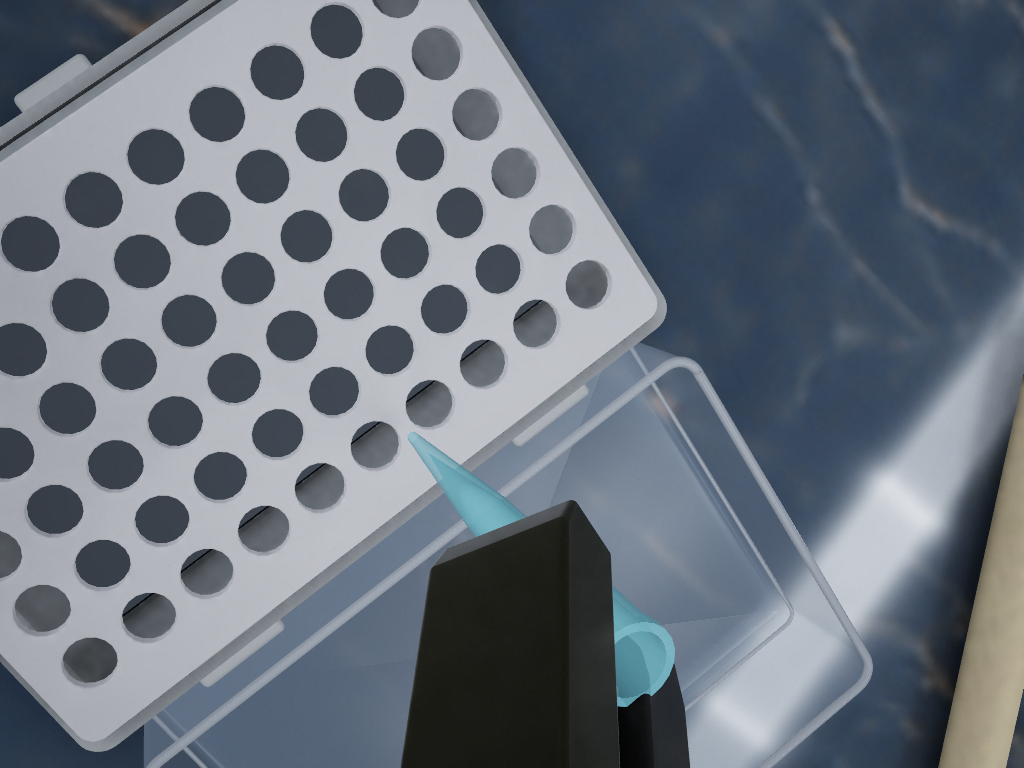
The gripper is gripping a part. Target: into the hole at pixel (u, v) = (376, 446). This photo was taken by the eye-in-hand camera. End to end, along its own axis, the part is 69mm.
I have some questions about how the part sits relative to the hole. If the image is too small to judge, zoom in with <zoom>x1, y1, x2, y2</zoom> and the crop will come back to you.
<zoom>310, 370, 510, 570</zoom>
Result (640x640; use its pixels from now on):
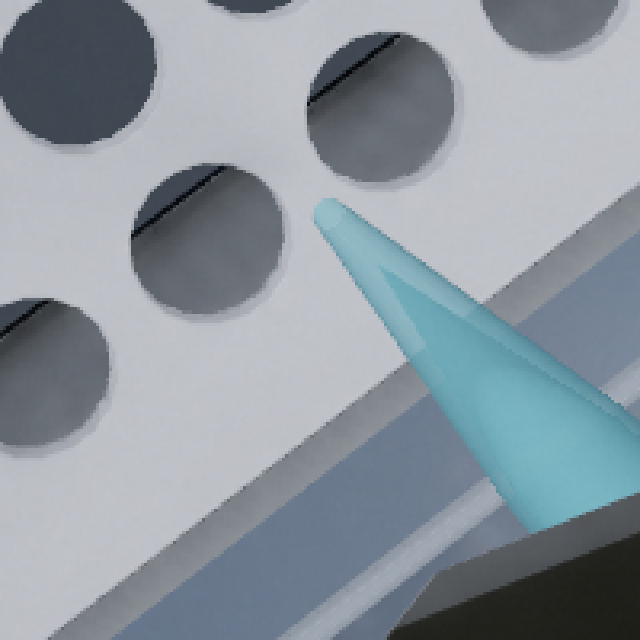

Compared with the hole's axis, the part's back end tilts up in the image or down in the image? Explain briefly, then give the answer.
Leading end at x=328, y=213
30 mm back along its center line: x=566, y=455
If it were straight, that would be at x=478, y=365
The difference has a component of 100.0 px down in the image
At about 24.23 px/mm, that's 100.0 / 24.23 = 4.1 mm
Its back end leans asin(4.1 / 30) = 8° that way, so its leading end points up in the image
Answer: down

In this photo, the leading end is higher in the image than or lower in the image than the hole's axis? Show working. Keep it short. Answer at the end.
Leading end at x=328, y=213, hole at x=211, y=244
Gap along the axis ≈ 3.4 mm
Pushed straight in, it lands at x=314, y=199
Its miss has a component of 38.3 px up in the image
Scale that way ≈ 20.31 px/mm
Offset = 38.3 / 20.31 = 1.9 mm
Answer: higher

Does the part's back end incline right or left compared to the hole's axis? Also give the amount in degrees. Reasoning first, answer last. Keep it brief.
Leading end at x=328, y=213
30 mm back along its center line: x=566, y=455
If it were straight, that would be at x=478, y=365
The difference has a component of 91.7 px right
At about 24.28 px/mm, that's 91.7 / 24.28 = 3.8 mm
Its back end leans asin(3.8 / 30) = 7° that way, so its leading end points left
Answer: right, 7 deg

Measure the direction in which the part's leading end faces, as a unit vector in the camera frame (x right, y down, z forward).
[-0.40, -0.28, 0.87]

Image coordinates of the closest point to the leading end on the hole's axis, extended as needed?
x=223, y=259
